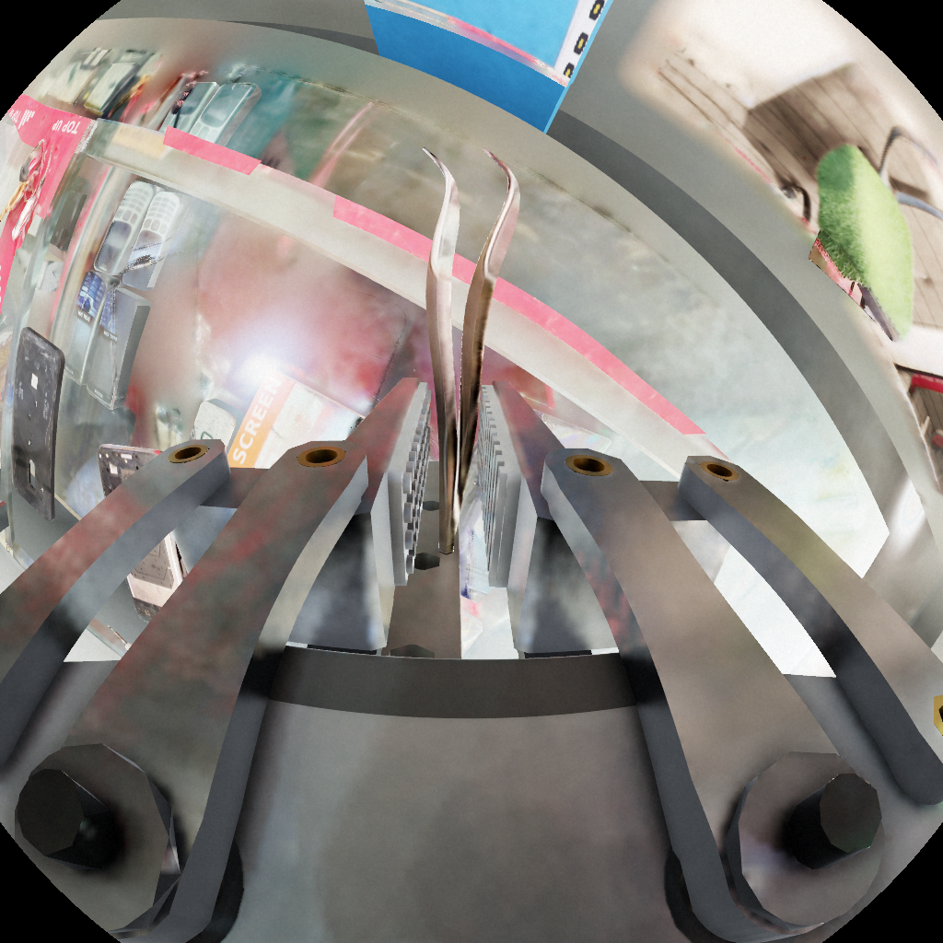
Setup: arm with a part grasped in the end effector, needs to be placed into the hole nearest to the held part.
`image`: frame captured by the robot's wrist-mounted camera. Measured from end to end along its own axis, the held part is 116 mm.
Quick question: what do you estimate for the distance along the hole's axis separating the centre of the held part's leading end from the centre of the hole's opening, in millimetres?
1 mm
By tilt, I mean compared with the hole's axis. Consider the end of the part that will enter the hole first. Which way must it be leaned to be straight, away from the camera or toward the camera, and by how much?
Toward the camera, 10°
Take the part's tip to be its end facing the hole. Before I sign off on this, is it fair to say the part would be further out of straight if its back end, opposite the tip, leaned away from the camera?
No
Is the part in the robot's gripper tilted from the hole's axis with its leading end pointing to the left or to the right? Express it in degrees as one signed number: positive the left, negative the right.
1
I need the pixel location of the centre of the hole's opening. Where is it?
(423, 561)
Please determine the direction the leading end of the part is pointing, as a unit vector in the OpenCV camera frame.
[-0.09, 0.87, 0.49]
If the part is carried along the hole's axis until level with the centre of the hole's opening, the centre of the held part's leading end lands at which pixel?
(445, 553)
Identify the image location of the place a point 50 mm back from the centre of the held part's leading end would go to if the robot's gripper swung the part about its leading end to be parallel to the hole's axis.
(452, 394)
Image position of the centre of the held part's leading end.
(445, 549)
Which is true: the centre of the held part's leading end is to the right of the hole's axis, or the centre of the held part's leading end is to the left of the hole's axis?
Right
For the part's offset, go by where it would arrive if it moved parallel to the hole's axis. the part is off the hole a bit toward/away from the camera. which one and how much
away, 5 mm
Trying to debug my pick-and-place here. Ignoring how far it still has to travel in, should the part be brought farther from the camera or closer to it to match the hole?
Closer
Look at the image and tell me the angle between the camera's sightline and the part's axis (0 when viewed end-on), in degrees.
49 deg
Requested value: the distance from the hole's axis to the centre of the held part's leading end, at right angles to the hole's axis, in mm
9 mm
